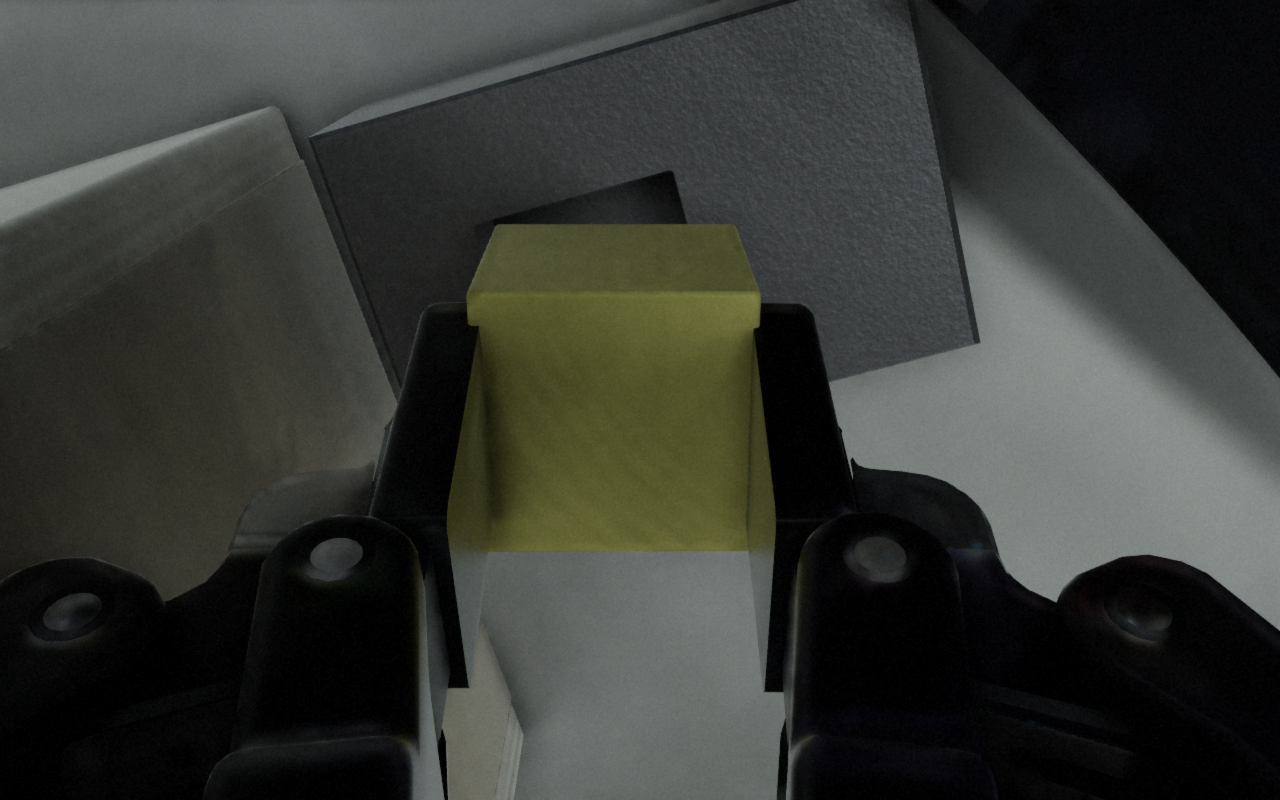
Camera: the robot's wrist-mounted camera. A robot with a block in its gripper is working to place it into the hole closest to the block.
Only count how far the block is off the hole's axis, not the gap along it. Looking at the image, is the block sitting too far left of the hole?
No
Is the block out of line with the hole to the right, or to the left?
right
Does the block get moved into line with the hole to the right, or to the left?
left
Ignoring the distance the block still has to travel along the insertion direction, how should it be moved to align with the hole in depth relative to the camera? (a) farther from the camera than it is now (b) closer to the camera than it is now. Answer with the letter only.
a
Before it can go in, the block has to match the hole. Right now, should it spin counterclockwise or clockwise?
counterclockwise
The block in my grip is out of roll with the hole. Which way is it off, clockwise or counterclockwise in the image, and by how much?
Clockwise, by 15.8°.
